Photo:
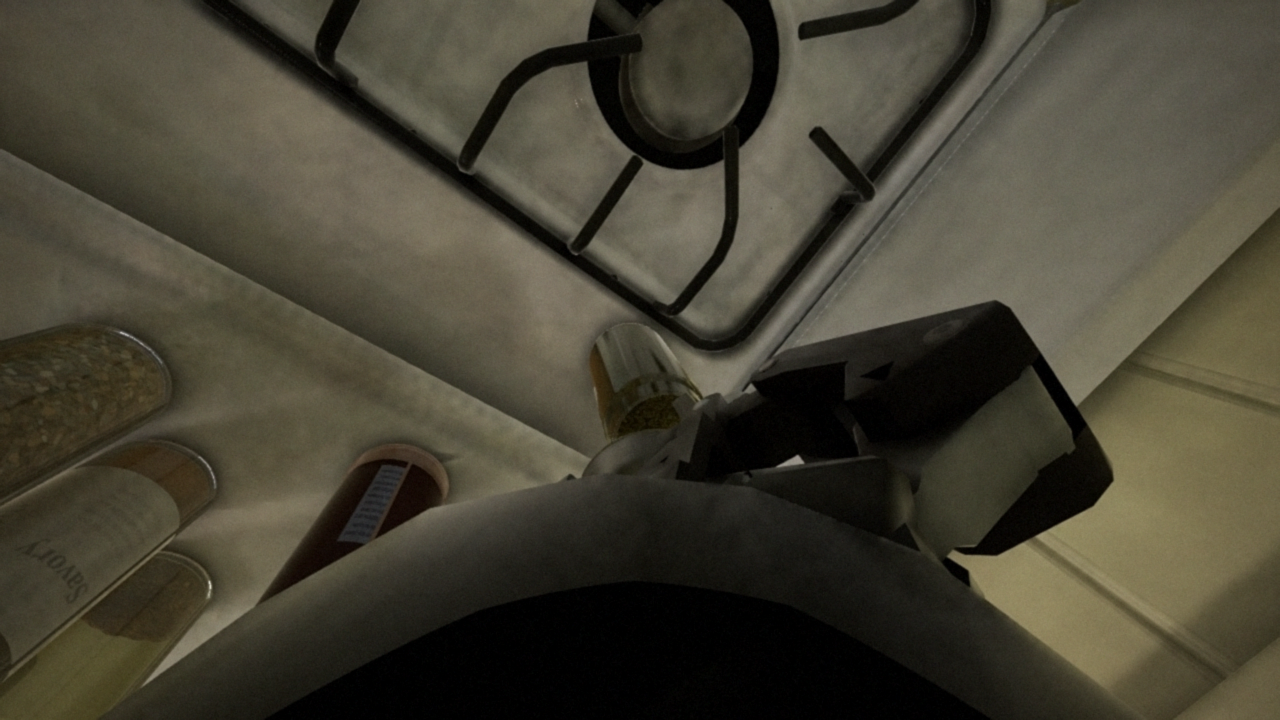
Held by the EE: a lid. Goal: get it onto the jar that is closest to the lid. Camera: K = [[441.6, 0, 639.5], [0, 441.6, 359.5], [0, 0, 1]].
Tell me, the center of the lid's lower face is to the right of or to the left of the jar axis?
Left
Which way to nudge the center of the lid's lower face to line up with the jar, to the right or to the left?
Right
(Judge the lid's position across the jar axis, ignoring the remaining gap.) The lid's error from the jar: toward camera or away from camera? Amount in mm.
Toward camera, 4.2 mm.
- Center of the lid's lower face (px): [648, 488]
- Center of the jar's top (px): [663, 437]
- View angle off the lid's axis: 40°
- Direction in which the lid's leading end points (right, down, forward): [-0.18, -0.37, 0.91]
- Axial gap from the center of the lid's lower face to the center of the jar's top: 30.8 mm
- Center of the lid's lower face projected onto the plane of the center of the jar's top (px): [633, 439]
